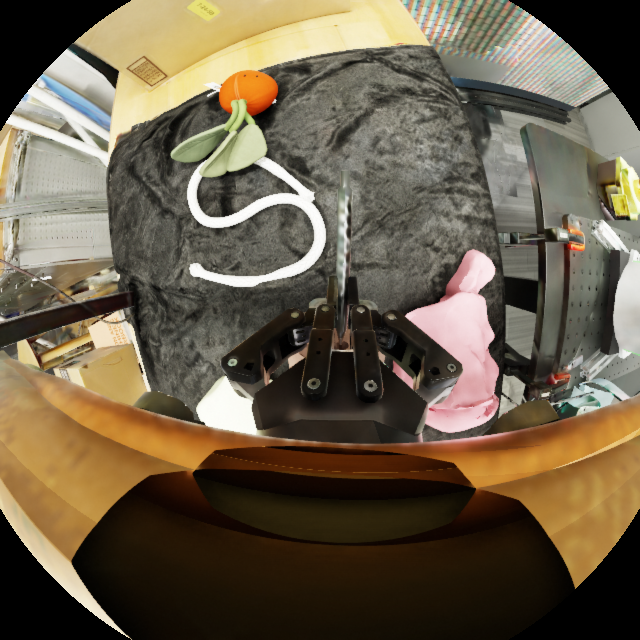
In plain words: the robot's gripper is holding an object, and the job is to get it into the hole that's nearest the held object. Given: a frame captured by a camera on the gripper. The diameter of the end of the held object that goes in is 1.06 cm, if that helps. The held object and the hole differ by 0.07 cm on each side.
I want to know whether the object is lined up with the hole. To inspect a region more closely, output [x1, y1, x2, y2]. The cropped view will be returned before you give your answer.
[280, 270, 380, 370]
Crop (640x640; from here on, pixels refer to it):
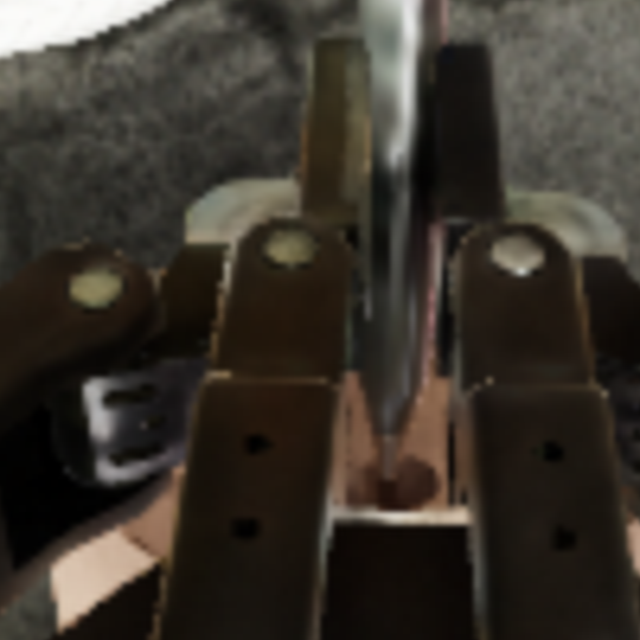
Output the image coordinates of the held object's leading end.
x=386, y=475
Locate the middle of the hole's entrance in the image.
x=397, y=482
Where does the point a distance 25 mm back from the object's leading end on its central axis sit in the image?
x=392, y=331
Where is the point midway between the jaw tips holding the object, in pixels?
x=400, y=104
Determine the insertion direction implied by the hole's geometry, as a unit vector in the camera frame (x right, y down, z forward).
[0.04, 0.81, 0.58]
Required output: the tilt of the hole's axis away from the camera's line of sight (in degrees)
49
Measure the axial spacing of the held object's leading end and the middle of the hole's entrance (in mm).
2.8
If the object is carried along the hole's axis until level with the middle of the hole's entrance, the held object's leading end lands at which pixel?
x=385, y=490
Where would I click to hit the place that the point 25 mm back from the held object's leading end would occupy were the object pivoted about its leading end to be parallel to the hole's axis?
x=388, y=330
